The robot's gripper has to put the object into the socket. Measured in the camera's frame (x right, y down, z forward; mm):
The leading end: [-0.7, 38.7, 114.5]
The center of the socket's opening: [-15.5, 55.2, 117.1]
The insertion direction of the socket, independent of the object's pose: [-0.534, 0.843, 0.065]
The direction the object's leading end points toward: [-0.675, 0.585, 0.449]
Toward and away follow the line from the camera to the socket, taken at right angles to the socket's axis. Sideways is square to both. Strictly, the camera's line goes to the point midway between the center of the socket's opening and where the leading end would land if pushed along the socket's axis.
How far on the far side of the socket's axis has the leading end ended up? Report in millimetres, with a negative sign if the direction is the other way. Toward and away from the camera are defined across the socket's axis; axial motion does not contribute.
-0.5
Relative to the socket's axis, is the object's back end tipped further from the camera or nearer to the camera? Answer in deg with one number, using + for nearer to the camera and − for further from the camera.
21
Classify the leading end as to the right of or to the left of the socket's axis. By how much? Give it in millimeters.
Right, 3.8 mm
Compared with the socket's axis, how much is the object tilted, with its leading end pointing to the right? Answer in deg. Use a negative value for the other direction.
-18
